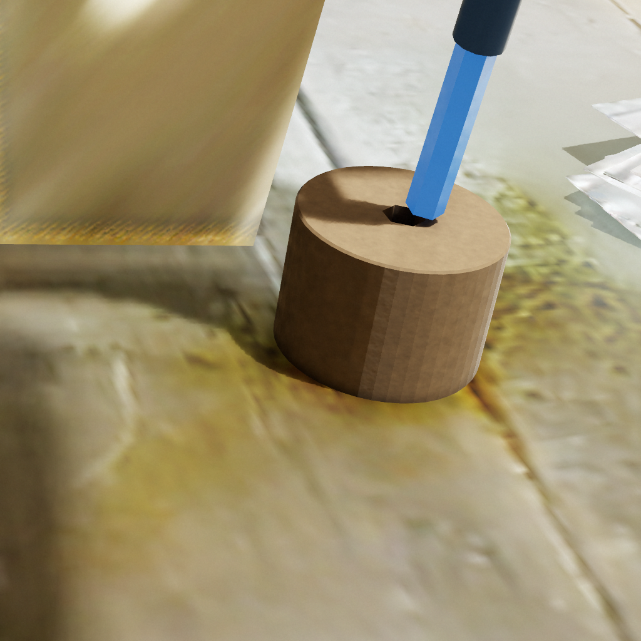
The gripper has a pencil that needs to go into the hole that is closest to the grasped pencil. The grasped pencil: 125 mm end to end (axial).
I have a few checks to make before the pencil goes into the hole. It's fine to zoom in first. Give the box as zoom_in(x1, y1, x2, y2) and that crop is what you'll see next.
zoom_in(340, 50, 540, 250)
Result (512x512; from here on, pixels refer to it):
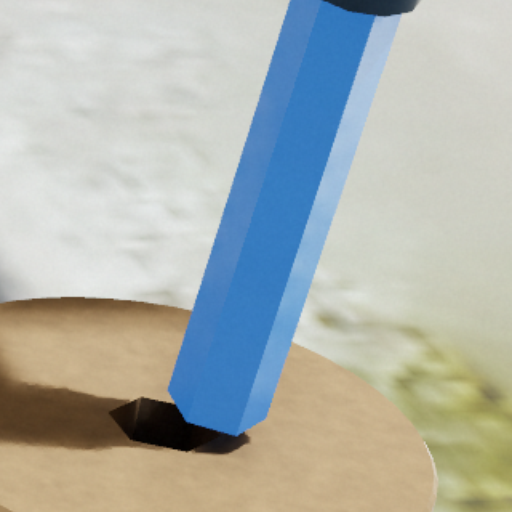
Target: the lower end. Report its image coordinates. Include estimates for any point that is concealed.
(216, 404)
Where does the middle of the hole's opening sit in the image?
(164, 424)
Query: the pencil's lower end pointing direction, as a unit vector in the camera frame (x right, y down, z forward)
[-0.22, 0.75, 0.62]
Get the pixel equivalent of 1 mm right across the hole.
10.9
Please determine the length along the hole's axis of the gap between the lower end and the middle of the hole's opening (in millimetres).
2.8 mm
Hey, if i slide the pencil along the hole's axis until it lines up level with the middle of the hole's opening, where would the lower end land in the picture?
(210, 431)
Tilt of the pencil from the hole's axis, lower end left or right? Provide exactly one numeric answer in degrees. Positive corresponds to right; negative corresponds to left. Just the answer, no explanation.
-4
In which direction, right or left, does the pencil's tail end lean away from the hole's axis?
Right
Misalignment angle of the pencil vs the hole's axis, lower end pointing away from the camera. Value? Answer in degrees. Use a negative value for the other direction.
7
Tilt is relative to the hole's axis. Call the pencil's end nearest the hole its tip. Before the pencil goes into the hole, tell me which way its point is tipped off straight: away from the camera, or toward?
Away
